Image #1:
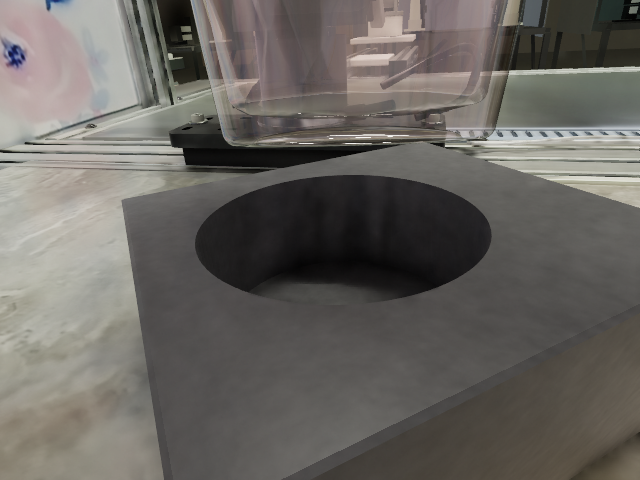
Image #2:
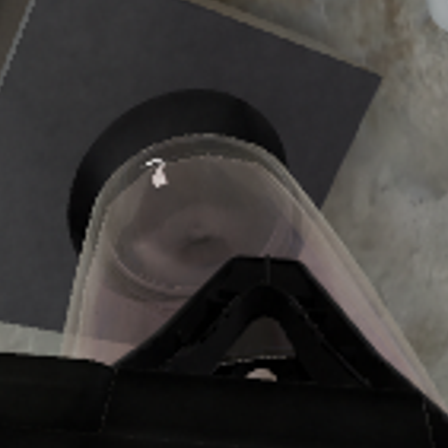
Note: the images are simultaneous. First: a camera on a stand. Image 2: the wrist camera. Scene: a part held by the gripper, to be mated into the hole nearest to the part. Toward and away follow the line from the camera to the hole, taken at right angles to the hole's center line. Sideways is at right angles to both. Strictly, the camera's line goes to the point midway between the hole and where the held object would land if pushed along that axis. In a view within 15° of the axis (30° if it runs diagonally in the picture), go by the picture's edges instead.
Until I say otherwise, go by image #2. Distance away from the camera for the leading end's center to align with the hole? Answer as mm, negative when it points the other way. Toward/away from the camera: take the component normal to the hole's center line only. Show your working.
Image #2: leading end at (196, 221), hole at (183, 199)
Image #1: leading end at (355, 143), hole at (339, 220)
Let g be the gap along the axis, d the offset away from image #2's camera, and s the offset to the right in image #2
s ≈ -0.8 mm
In image #2 it looks 7.3 mm out along the axis: 0.55 g + 0.83 d = 7.3
In image #1 it looks 18.2 mm out along the axis: 0.91 g + 0.04 d - 0.41 s = 18.2
Solving: g = 19.8 mm, d = -4.3 mm
Answer: 4.3
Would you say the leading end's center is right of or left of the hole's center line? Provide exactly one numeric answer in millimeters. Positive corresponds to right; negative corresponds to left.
-0.8
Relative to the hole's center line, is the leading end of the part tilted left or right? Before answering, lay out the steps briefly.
Leading end at (196, 221)
50 mm back along its center line: (223, 351)
If it were straight, that would be at (270, 319)
The difference has a component of 57.1 px left
At about 4.25 px/mm, that's 57.1 / 4.25 = 13.4 mm
Its tail end leans asin(13.4 / 50) = 16° that way, so its leading end points right
Answer: Right
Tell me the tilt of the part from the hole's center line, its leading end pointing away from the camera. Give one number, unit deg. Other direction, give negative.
0
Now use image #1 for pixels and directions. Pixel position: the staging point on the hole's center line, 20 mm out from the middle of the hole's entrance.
(337, 144)
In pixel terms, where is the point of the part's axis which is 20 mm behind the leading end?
(354, 54)
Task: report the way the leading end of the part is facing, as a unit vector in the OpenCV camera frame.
[0.03, 0.98, 0.20]
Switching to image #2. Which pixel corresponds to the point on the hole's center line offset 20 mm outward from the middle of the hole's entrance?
(206, 229)
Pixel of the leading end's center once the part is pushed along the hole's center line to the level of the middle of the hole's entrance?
(174, 192)
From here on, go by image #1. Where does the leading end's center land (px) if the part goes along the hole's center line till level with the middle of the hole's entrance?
(356, 219)
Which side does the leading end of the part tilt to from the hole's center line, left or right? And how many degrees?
1 degree left
